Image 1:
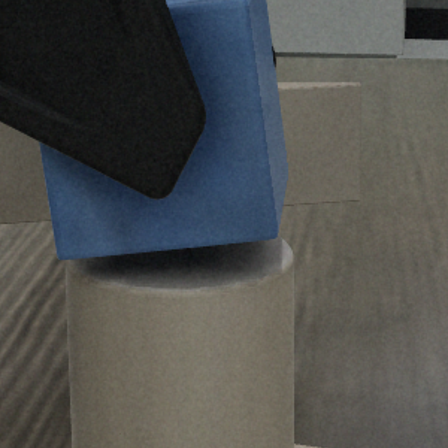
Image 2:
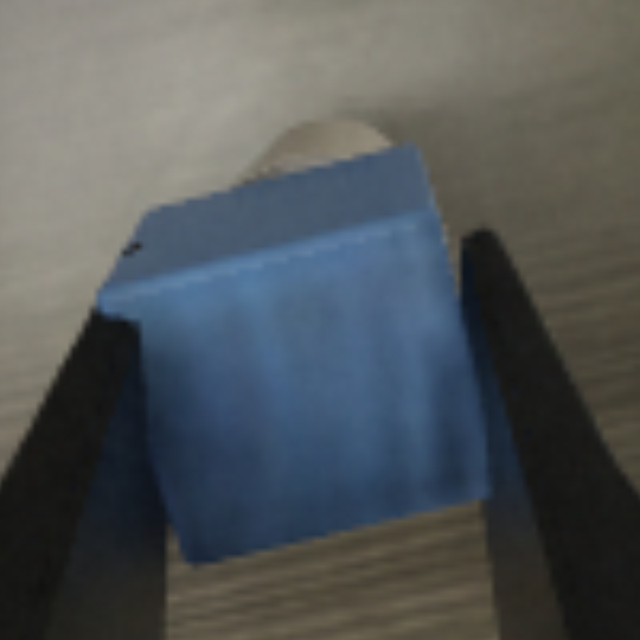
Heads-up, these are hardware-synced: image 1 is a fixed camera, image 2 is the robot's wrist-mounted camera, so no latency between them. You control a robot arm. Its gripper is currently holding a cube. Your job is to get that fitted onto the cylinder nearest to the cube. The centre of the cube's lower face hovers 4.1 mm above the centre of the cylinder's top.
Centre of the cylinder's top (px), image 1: (180, 248)
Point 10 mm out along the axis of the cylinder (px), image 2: (318, 304)
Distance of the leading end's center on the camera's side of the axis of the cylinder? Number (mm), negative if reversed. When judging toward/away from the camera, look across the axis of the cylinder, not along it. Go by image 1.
-0.7
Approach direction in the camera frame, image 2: [-0.02, -0.19, 0.98]
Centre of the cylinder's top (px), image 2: (320, 288)
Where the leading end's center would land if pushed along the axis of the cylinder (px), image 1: (181, 246)
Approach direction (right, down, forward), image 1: [0.01, 0.98, 0.19]
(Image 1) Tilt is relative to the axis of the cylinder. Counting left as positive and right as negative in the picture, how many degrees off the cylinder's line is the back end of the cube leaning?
7.1°
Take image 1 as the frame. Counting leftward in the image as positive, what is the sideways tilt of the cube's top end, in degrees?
7.1°
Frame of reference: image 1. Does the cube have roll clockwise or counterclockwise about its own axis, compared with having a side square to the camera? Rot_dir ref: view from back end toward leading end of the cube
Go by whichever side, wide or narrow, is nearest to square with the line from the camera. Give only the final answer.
Clockwise
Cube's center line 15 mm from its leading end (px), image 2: (310, 342)
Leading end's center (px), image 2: (313, 295)
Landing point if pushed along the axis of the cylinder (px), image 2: (314, 289)
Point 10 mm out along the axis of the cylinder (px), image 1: (179, 173)
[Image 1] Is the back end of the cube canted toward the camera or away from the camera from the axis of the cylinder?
Away
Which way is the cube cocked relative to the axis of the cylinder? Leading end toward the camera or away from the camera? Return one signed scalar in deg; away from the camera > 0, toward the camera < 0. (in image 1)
-2.4
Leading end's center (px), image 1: (180, 215)
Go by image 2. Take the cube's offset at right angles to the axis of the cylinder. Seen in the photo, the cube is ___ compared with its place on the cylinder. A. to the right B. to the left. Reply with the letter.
B
